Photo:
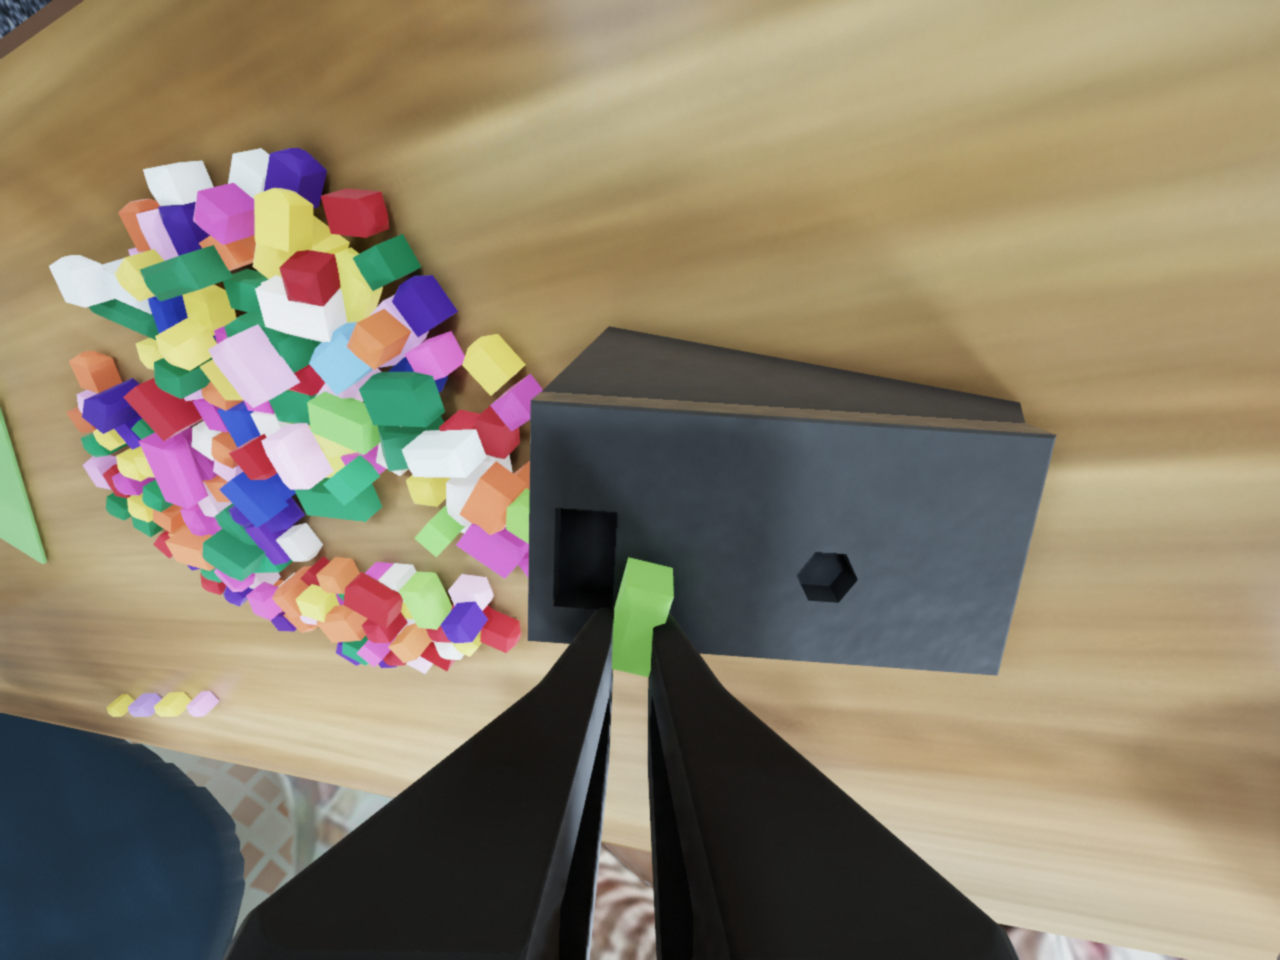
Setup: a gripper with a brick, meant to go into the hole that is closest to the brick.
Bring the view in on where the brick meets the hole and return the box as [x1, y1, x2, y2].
[470, 470, 740, 740]
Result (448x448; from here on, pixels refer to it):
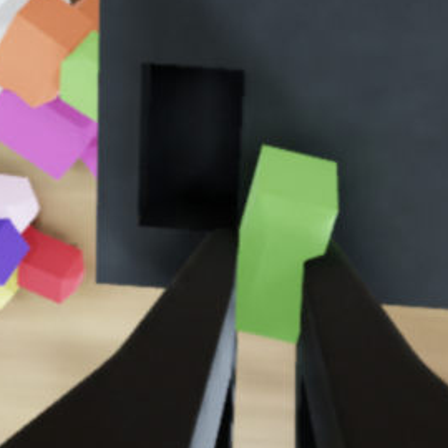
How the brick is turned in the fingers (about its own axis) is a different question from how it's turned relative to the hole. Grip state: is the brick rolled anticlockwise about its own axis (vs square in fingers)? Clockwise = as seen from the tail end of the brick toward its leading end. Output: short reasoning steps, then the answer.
Across its leading end, its midline runs from (244, 209) to (317, 226)
Square in the fingers, that would run from (243, 216) to (318, 220)
So it's rolled about 12° clockwise
=> no
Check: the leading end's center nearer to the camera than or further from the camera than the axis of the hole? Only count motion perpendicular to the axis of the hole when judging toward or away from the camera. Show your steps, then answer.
Leading end at (281, 218), hole at (189, 149)
Gap along the axis ≈ 2.8 mm
Pushed straight in, it lands at (282, 206)
Its miss has a component of 38.5 px further from the camera
Scale that way ≈ 8.43 px/mm
Offset = 38.5 / 8.43 = 4.6 mm
=> further
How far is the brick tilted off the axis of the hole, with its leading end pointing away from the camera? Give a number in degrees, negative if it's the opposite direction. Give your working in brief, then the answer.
Leading end at (281, 218)
10 mm back along its center line: (277, 272)
If it were straight, that would be at (276, 265)
The difference has a component of 7.7 px further from the camera
At about 9.13 px/mm, that's 7.7 / 9.13 = 0.8 mm
Its tail end leans asin(0.8 / 10) = 5° that way, so its leading end points nearer to the camera
=> -5
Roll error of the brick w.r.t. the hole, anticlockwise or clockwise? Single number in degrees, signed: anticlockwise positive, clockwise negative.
-11
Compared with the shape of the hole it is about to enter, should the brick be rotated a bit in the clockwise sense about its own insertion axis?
No
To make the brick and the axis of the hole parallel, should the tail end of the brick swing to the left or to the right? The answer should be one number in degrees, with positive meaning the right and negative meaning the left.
-1
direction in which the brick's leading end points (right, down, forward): [0.04, -0.36, 0.93]
